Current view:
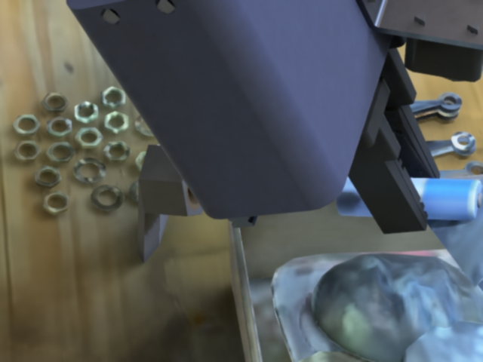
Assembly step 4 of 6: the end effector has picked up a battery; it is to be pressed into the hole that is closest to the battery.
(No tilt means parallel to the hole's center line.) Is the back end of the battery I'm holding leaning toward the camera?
Yes.
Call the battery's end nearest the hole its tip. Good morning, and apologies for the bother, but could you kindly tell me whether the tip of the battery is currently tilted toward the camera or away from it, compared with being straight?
Away
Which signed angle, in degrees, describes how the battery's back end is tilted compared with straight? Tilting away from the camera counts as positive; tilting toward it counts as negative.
-3°
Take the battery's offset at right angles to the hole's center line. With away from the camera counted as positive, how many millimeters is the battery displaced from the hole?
2 mm
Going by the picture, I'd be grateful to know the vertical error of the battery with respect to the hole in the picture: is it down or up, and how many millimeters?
Down, 1 mm
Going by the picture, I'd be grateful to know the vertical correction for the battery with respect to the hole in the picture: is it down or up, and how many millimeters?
Up, 1 mm
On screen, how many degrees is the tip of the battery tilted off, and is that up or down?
2°, down
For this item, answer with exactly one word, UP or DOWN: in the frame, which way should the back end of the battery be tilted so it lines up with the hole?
DOWN
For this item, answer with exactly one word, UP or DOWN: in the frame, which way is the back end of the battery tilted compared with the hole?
UP
